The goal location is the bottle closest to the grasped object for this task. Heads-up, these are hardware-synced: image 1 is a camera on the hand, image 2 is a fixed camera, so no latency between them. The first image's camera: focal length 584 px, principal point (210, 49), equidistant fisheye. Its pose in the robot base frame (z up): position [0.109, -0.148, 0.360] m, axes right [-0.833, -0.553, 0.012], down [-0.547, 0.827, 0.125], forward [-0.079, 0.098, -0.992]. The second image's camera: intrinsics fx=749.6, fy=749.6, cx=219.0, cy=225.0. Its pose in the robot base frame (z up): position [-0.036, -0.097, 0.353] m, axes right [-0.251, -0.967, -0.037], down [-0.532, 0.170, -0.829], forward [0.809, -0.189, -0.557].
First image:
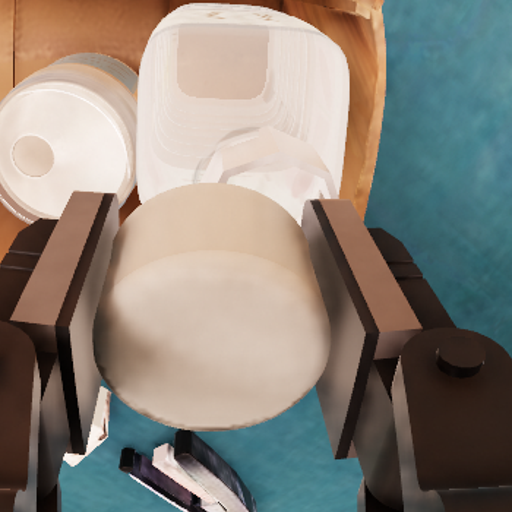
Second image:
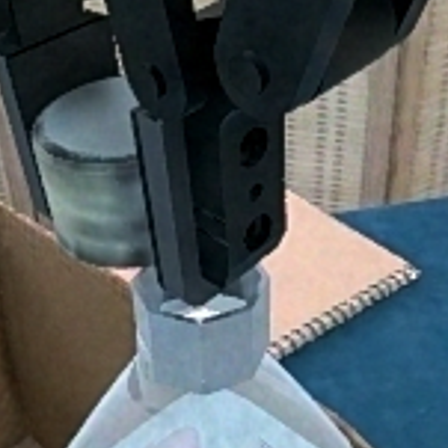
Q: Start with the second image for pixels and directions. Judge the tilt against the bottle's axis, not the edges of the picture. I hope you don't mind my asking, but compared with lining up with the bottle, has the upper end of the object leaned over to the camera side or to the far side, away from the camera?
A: Camera side
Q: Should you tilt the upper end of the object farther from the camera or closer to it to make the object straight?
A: farther
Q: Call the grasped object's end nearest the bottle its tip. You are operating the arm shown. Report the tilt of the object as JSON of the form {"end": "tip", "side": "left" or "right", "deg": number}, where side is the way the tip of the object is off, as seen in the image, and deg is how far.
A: {"end": "tip", "side": "right", "deg": 3}
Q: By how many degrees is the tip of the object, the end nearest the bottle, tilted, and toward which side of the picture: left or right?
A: 3° to the right
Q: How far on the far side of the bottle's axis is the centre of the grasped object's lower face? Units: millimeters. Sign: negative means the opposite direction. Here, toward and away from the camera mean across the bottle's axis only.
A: 6
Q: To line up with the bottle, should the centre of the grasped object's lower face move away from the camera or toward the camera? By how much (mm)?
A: 6 mm toward
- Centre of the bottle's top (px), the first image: (273, 223)
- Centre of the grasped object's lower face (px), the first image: (210, 272)
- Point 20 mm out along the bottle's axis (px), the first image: (288, 278)
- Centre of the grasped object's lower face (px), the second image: (140, 213)
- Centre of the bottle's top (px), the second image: (200, 278)
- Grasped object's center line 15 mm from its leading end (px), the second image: (127, 144)
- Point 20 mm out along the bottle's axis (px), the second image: (194, 188)
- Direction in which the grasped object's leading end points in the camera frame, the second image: [0.09, 0.79, 0.60]
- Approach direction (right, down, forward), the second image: [0.04, 0.83, 0.56]
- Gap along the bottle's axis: 12 mm
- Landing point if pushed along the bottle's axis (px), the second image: (146, 263)
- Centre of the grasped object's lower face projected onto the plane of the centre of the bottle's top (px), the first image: (209, 240)
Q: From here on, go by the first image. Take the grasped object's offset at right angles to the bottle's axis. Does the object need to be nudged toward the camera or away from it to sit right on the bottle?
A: Toward it
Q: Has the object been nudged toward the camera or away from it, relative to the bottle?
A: Away from it
